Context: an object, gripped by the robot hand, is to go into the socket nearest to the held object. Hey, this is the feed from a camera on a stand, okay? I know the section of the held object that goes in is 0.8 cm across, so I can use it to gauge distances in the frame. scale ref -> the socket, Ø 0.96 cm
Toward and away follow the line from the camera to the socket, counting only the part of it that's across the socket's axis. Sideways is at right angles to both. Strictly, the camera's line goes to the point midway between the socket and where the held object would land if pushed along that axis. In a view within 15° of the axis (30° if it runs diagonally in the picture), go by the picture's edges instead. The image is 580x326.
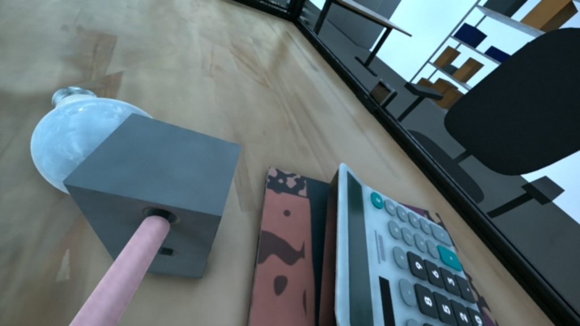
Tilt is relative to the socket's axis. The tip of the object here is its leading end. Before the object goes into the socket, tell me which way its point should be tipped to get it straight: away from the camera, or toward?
Toward
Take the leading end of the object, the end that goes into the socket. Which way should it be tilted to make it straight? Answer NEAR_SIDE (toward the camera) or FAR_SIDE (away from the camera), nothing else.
NEAR_SIDE
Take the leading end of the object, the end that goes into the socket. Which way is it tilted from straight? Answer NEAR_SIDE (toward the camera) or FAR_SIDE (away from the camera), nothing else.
FAR_SIDE
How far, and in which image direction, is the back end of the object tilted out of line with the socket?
5° to the left
